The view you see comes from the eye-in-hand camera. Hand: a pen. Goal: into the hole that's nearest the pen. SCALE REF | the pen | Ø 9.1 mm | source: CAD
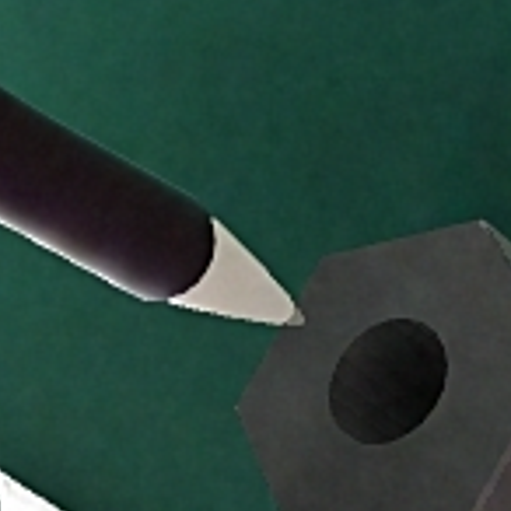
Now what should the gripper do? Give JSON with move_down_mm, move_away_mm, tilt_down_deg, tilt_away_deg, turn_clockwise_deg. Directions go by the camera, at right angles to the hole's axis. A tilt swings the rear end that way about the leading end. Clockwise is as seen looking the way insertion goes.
{"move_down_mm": -0.1, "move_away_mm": 0.2, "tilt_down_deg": -4, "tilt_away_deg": 13, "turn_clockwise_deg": 0}
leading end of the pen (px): [301, 320]
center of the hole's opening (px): [386, 380]
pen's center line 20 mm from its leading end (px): [171, 249]
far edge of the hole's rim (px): [344, 350]
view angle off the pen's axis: 34°
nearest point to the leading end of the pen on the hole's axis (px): [300, 318]
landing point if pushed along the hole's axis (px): [387, 382]
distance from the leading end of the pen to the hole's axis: 0.000 m
